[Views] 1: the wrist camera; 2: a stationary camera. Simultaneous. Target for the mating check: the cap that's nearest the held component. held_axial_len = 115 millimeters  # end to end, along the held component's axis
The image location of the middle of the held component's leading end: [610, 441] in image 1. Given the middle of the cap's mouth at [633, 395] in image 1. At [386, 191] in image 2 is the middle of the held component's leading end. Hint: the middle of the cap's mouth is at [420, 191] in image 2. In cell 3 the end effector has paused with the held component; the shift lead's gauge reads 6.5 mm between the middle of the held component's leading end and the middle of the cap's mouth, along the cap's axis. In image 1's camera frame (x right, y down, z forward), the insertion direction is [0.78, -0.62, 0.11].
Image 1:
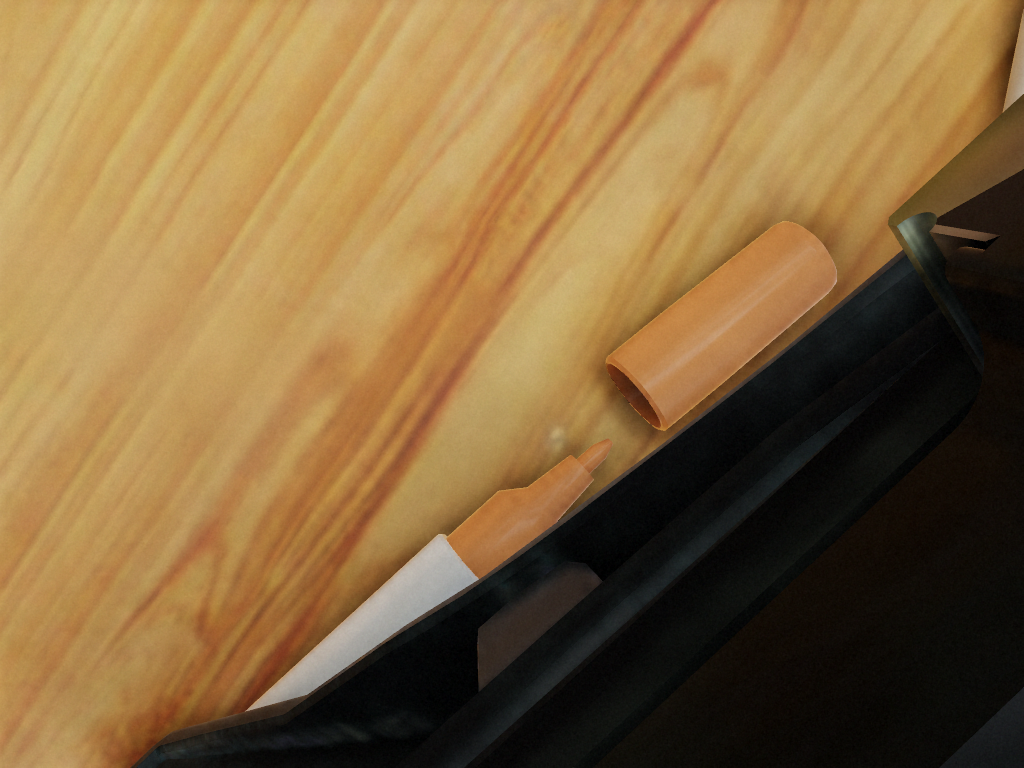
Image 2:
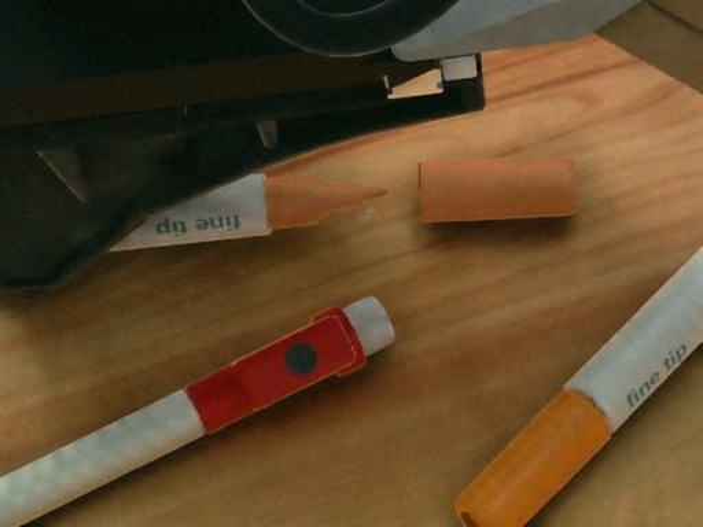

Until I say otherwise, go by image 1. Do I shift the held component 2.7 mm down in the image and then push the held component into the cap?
No. That move goes the wrong way. Swing the held component's rear end 3° up in the image and 3° toward the camera, pivoting on its leading end. Shift the held component 2.7 mm up in the image. Then push it straight in.
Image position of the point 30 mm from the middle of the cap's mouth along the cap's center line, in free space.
[456, 540]
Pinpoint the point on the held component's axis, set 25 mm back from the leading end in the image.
[467, 573]
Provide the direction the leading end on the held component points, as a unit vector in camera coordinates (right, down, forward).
[0.74, -0.67, 0.07]
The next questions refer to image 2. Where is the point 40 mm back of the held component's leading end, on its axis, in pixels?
[188, 212]
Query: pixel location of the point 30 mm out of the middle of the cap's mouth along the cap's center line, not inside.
[271, 196]
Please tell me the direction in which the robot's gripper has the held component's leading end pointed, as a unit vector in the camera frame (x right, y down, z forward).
[0.99, -0.10, -0.06]
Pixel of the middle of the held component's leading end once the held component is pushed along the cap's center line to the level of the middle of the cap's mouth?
[419, 190]
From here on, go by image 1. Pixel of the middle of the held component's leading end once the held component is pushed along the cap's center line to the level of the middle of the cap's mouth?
[648, 409]
